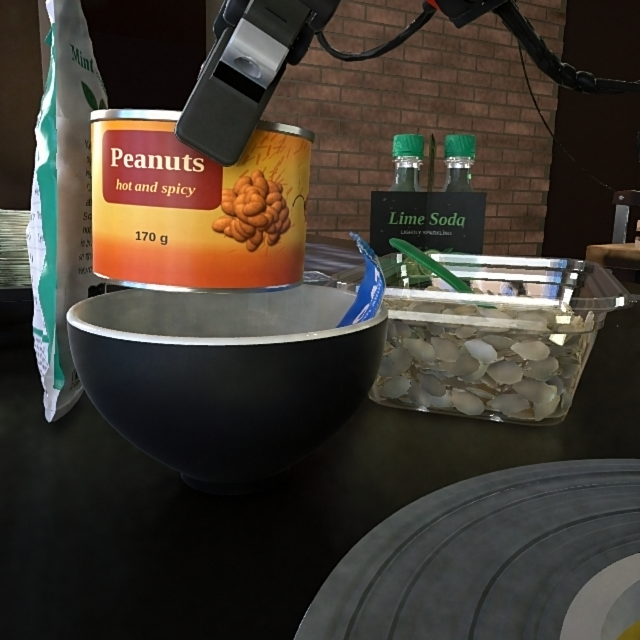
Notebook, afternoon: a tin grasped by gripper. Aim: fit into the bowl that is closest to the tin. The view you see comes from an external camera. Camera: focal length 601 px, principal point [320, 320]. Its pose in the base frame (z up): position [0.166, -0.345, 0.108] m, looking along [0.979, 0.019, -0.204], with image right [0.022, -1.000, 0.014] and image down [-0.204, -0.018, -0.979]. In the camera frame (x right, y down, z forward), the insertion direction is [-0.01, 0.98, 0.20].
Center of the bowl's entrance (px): [233, 303]
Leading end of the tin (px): [201, 276]
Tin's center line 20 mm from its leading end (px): [202, 227]
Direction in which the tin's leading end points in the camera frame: [-0.07, 0.98, 0.20]
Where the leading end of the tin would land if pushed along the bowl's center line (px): [201, 292]
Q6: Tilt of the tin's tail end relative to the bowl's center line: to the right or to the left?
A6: Right
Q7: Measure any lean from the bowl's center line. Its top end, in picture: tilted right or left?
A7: right
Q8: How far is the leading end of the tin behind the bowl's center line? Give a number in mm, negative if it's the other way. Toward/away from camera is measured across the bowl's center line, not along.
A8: 25.3
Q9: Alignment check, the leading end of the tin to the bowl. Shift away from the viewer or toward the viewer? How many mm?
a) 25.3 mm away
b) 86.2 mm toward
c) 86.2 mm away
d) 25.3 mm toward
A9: d
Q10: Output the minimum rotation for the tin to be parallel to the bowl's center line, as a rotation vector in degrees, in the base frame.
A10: [-3, 0, 0]
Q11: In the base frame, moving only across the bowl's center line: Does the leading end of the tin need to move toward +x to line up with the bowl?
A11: No
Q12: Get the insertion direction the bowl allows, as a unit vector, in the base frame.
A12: [0.00, 0.00, -1.00]
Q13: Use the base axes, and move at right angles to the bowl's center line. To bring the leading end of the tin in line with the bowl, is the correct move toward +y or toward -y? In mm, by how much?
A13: 16.7 mm -y
